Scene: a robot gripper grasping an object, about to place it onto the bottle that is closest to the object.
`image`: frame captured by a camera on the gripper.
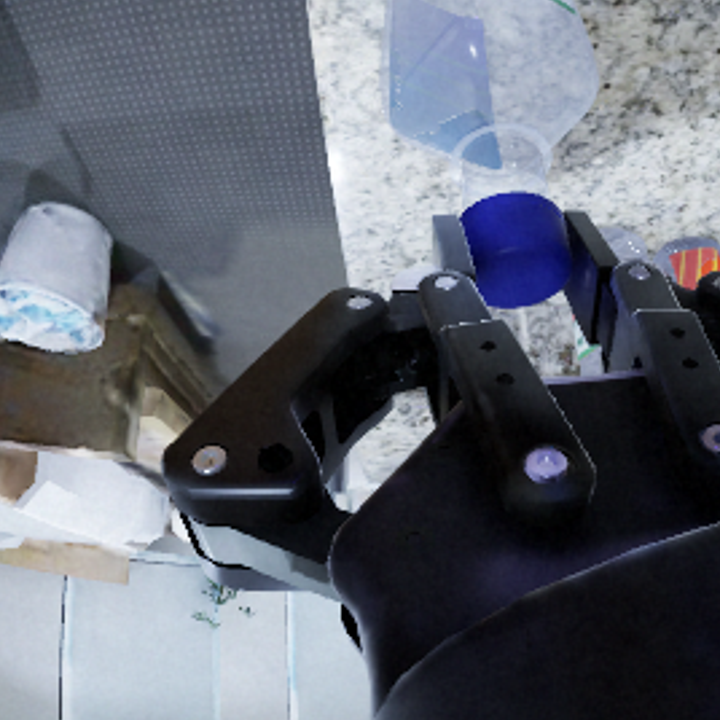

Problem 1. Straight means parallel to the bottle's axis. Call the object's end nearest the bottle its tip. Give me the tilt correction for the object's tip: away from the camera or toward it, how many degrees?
Toward the camera, 4°
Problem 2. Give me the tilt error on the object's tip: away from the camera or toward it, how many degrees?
Away from the camera, 4°
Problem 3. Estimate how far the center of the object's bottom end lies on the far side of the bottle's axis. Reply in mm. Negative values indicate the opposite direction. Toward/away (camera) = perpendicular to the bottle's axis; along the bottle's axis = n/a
2.0
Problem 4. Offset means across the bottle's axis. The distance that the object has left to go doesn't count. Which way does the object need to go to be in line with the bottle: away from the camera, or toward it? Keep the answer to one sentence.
It needs to go toward the camera.
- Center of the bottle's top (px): (505, 200)
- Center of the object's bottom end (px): (509, 228)
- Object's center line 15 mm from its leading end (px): (516, 271)
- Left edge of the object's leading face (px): (454, 237)
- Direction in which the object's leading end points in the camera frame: [-0.08, -0.79, 0.60]
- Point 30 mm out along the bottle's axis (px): (519, 292)
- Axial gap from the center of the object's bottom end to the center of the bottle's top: 8.2 mm
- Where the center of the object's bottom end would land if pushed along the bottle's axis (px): (505, 205)
